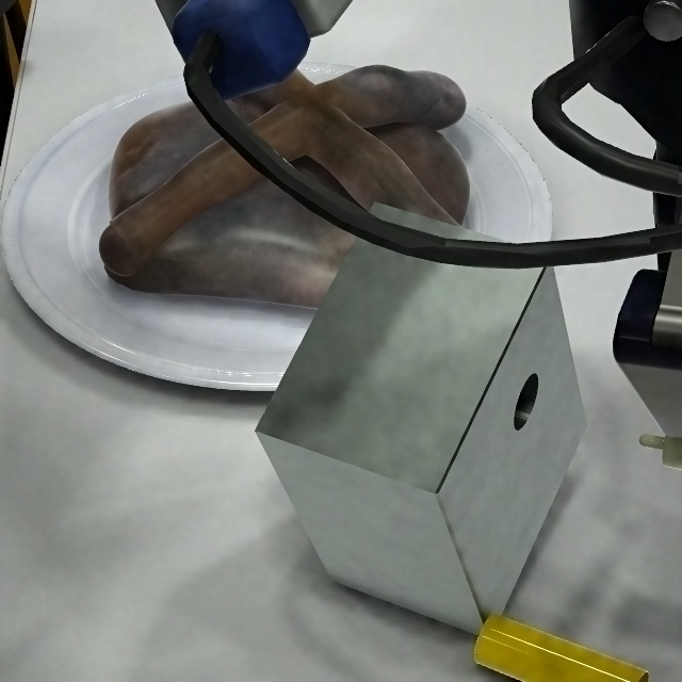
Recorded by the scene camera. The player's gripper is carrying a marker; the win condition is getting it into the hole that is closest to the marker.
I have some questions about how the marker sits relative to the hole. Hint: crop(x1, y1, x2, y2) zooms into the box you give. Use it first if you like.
crop(380, 260, 660, 540)
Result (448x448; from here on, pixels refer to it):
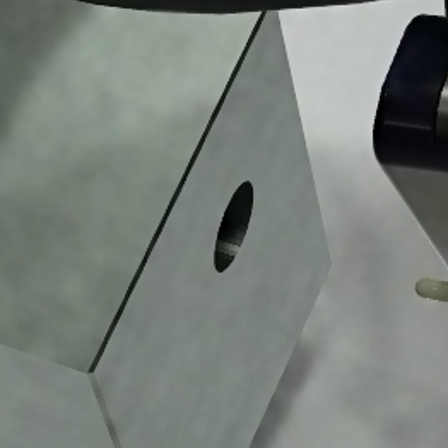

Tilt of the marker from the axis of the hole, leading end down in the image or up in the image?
Down

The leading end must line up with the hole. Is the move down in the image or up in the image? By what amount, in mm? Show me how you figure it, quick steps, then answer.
Leading end at (415, 286), hole at (233, 226)
Gap along the axis ≈ 31.6 mm
Pushed straight in, it lands at (235, 227)
Its miss has a component of 0.2 px down in the image
Scale that way ≈ 6.07 px/mm
Offset = 0.2 / 6.07 = 0.0 mm
=> 0.0 mm
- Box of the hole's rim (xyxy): [214, 181, 253, 272]
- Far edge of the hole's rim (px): (246, 230)
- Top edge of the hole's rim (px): (248, 181)
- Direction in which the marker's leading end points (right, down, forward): [-0.91, -0.16, 0.37]
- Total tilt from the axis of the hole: 7°
